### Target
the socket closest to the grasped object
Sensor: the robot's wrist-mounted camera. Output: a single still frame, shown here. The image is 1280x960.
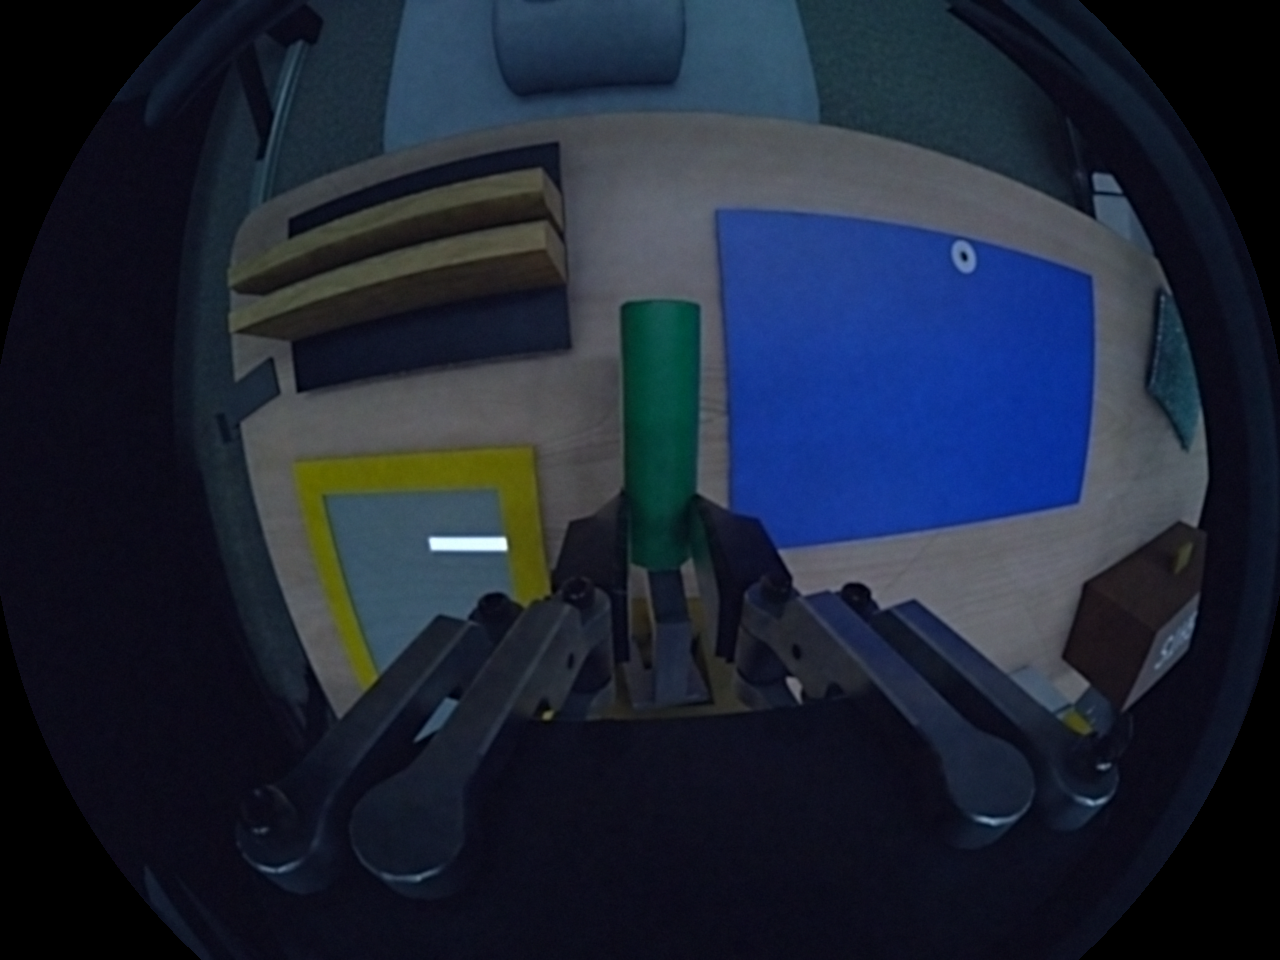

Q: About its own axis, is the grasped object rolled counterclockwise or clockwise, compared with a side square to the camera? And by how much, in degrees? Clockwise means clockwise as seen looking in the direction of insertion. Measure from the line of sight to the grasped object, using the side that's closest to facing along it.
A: Counterclockwise, 13°
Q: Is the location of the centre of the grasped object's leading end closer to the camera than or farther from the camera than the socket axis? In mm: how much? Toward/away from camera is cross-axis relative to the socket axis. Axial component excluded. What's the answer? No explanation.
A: Closer, 2.5 mm
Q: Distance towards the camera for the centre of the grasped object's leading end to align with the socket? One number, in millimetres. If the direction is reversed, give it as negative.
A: -2.5
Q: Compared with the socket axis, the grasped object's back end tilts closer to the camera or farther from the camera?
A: Closer
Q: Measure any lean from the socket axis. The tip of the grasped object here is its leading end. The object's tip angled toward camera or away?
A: away
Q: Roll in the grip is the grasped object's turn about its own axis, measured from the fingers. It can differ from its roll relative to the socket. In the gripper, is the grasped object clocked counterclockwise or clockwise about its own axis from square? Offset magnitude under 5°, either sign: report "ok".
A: Counterclockwise
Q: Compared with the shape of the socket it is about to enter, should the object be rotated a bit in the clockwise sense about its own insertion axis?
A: Yes
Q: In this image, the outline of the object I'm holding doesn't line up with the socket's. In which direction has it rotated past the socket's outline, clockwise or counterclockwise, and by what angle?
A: Counterclockwise, 10°.
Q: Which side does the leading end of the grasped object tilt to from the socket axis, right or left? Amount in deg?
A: 0°
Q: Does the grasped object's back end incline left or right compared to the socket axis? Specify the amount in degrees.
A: 0°
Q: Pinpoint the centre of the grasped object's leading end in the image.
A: [656, 665]
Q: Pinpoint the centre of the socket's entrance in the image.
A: [671, 665]
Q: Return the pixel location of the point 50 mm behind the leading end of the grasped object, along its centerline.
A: [658, 534]
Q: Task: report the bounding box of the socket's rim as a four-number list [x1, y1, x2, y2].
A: [635, 631, 715, 707]
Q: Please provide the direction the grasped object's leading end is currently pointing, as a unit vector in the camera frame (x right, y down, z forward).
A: [0.00, 0.95, 0.31]
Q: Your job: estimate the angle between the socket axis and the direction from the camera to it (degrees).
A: 50°
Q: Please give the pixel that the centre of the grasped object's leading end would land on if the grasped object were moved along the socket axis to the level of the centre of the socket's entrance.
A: [656, 669]
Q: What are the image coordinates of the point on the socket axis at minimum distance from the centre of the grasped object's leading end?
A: [671, 660]
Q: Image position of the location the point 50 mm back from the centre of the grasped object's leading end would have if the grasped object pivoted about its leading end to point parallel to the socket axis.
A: [659, 532]
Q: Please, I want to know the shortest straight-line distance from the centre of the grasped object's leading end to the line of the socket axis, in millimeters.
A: 5.7 mm
